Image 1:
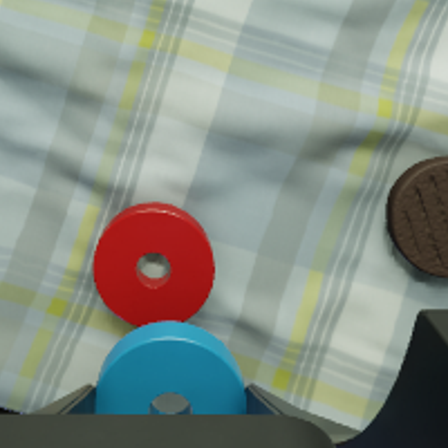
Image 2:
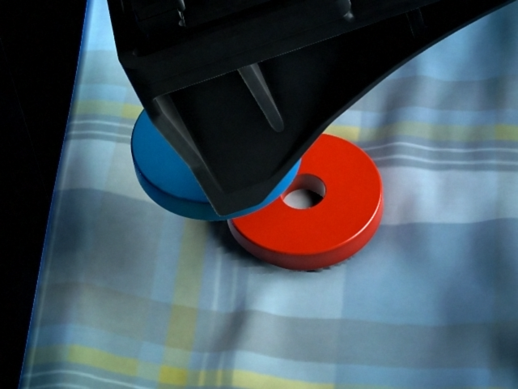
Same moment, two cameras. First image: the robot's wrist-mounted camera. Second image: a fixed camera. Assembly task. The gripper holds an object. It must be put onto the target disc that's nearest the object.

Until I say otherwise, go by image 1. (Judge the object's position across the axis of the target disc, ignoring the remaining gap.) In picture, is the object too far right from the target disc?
Yes
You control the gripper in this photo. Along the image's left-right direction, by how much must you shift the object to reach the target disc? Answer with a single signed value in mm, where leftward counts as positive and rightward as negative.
+7.4 mm
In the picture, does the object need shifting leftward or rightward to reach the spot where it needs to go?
It needs shifting leftward.
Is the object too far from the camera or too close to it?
Too far from the camera, by 21.8 mm.
